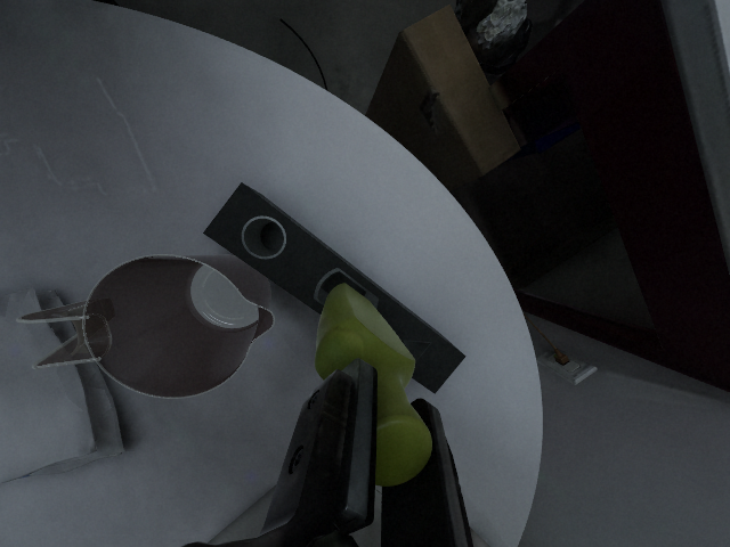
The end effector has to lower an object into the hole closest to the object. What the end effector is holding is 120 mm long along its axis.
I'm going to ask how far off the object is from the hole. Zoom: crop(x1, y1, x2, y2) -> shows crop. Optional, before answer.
crop(240, 190, 570, 520)
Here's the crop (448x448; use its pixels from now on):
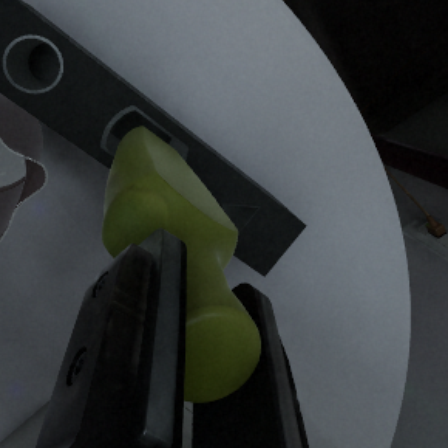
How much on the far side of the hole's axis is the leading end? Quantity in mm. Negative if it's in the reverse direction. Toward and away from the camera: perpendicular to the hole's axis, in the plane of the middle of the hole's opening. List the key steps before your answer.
Leading end at (147, 154), hole at (145, 147)
Gap along the axis ≈ 1.2 mm
Pushed straight in, it lands at (147, 153)
Its miss has a component of 6.4 px farther from the camera
Scale that way ≈ 1.75 px/mm
Offset = 6.4 / 1.75 = 3.7 mm
Answer: 3.7
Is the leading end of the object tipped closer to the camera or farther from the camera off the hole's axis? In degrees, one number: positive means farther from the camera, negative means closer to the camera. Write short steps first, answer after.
If it were straight, the object would be seen about 17° from end-on
It's seen about 20° from end-on
Its tail end leans 20 - 17 = 3° farther from the camera, so its leading end points closer to the camera
Answer: -3
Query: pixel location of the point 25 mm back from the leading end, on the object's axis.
(152, 171)
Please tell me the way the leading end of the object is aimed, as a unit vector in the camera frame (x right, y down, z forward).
[-0.17, -0.20, 0.96]
